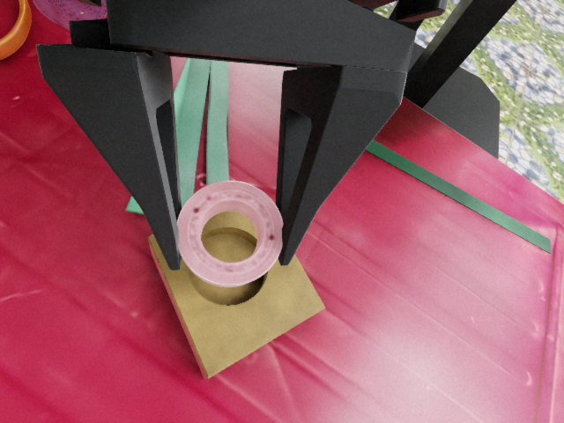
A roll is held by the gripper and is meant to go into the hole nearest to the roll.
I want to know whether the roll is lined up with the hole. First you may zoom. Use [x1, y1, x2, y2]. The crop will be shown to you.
[160, 170, 320, 330]
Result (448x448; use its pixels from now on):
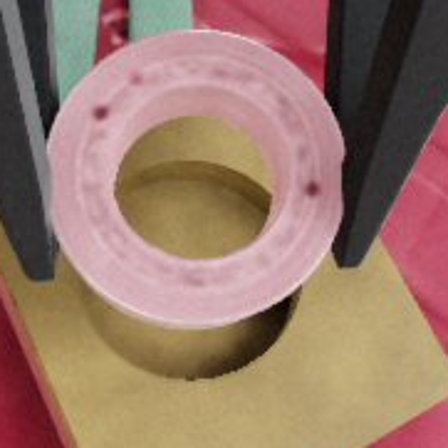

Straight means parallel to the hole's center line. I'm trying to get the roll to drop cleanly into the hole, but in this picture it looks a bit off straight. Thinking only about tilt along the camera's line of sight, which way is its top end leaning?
Toward the camera

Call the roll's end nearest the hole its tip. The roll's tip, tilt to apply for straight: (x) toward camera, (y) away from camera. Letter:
x

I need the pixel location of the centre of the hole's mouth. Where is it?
[192, 263]

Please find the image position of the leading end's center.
[194, 191]

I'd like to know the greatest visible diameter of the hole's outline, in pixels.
229

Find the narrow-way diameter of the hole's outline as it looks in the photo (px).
218

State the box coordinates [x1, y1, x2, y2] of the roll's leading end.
[54, 64, 325, 328]

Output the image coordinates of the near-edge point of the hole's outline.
[154, 374]

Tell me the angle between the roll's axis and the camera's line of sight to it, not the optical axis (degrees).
11

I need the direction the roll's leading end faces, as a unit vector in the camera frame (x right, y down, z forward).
[-0.21, 0.26, 0.94]

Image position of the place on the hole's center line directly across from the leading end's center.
[218, 196]

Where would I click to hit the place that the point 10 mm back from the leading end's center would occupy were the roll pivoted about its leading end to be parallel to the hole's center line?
[202, 165]

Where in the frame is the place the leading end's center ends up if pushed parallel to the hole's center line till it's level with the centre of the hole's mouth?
[172, 260]
